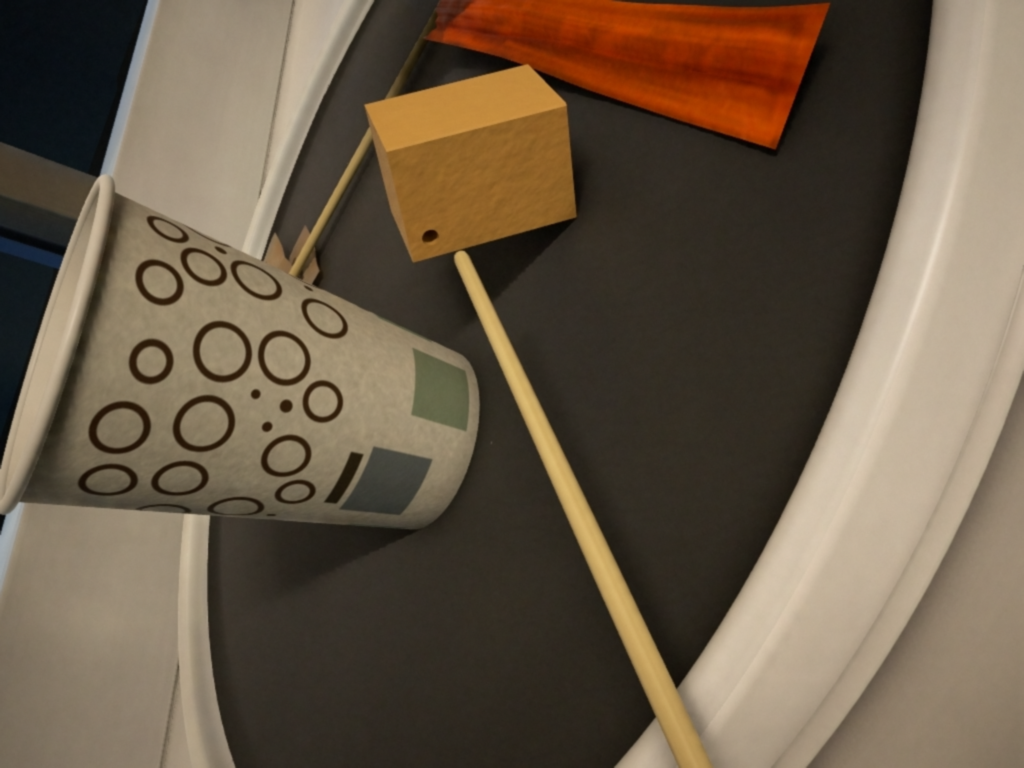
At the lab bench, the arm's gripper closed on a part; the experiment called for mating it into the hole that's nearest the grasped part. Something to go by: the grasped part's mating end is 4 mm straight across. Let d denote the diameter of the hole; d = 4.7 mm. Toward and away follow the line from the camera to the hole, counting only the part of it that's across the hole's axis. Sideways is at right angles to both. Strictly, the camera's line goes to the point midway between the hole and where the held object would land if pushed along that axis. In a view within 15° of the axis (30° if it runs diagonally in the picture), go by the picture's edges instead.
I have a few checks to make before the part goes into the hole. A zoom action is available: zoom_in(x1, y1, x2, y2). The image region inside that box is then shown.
zoom_in(320, 90, 570, 340)
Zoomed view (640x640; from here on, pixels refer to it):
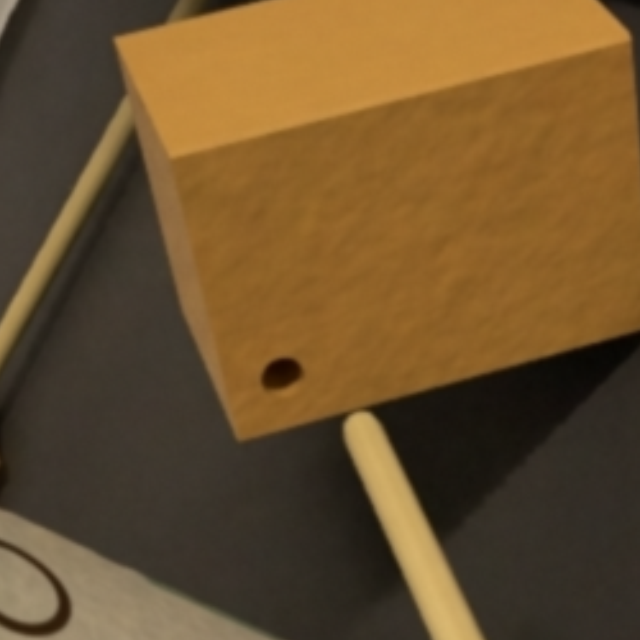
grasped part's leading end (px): [357, 420]
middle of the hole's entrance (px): [283, 377]
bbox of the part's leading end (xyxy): [339, 405, 375, 435]
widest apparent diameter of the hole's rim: 44 px
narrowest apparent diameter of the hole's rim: 39 px
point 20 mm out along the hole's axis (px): [328, 472]
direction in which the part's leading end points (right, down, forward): [-0.33, -0.72, 0.62]
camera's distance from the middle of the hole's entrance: 23.3 cm
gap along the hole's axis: 27.9 mm
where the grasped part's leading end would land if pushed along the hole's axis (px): [290, 290]

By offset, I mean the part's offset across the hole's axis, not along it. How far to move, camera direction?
8.9 mm away from the camera.

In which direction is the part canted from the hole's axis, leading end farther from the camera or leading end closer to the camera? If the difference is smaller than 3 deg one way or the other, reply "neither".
closer

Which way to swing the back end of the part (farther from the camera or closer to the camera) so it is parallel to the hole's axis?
closer
